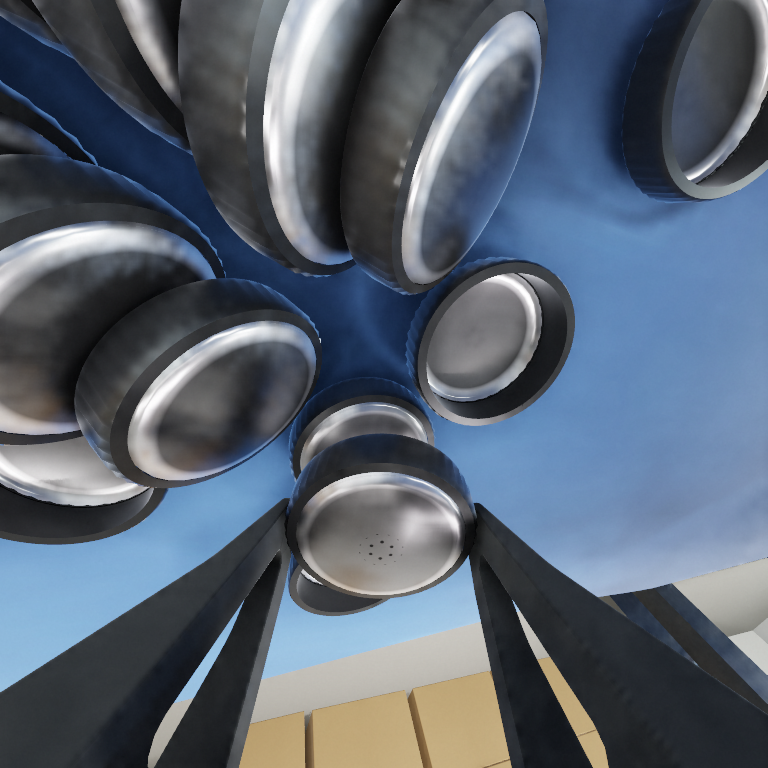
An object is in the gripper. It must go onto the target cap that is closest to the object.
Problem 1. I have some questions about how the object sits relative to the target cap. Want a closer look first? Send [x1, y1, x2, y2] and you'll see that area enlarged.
[290, 380, 530, 620]
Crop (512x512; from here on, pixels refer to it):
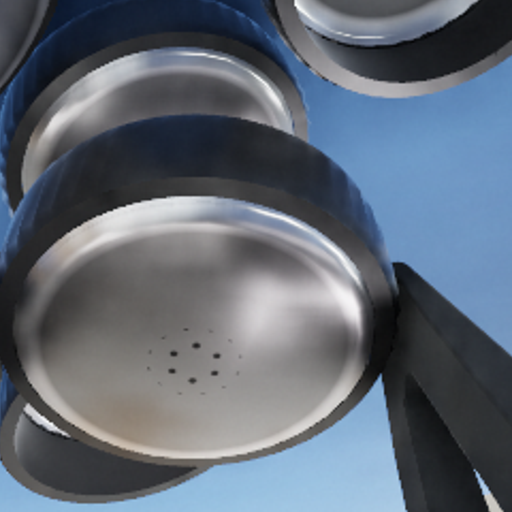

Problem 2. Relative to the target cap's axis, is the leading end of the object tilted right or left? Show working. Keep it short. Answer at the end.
Leading end at (194, 269)
10 mm back along its center line: (194, 323)
If it were straight, that would be at (211, 324)
The difference has a component of 15.6 px left
At about 7.19 px/mm, that's 15.6 / 7.19 = 2.2 mm
Its rear end leans asin(2.2 / 10) = 13° that way, so its leading end points right
Answer: right

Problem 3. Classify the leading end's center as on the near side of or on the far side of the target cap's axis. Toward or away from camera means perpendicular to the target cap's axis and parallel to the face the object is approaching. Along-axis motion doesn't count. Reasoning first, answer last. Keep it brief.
Leading end at (194, 269), target cap at (168, 179)
Gap along the axis ≈ 17.2 mm
Pushed straight on, it lands at (171, 192)
Its miss has a component of 13.6 px to the far side
Scale that way ≈ 4.3 px/mm
Offset = 13.6 / 4.3 = 3.2 mm
Answer: far side

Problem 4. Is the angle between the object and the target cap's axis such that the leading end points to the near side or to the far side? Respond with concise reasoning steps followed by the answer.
Leading end at (194, 269)
10 mm back along its center line: (194, 323)
If it were straight, that would be at (211, 324)
The difference has a component of 4.9 px to the near side
At about 4.61 px/mm, that's 4.9 / 4.61 = 1.1 mm
Its rear end leans asin(1.1 / 10) = 6° that way, so its leading end points to the far side
Answer: far side
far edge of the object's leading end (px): (228, 393)
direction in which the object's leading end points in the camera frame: [-0.01, -0.40, 0.92]
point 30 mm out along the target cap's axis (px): (213, 327)
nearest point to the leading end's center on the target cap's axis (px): (191, 254)
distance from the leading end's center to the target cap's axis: 3.2 mm
